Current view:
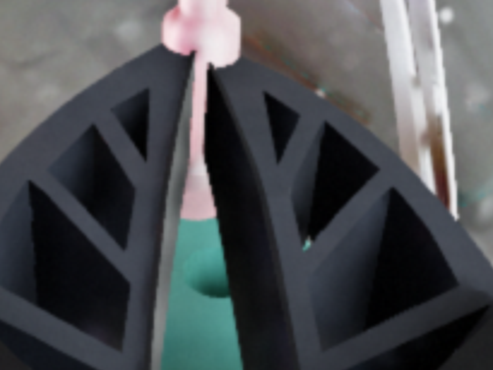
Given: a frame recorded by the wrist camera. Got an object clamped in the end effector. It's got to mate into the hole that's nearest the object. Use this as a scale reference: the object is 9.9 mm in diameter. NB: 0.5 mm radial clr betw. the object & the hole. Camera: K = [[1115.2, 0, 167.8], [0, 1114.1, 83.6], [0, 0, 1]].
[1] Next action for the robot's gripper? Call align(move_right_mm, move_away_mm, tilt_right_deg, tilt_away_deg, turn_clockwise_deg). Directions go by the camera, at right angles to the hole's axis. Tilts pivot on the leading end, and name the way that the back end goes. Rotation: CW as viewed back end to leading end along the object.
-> align(4.4, 3.3, 1, -1, 0)
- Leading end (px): (194, 197)
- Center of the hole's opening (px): (217, 272)
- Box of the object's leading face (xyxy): [159, 175, 229, 219]
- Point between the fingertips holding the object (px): (199, 69)
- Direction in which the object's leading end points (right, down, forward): [-0.02, 0.83, 0.55]
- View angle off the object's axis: 51°
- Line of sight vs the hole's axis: 46°
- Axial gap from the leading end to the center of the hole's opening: 17.3 mm
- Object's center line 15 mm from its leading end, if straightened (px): (200, 111)
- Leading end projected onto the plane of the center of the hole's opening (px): (187, 284)
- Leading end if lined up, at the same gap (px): (225, 185)
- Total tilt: 2°
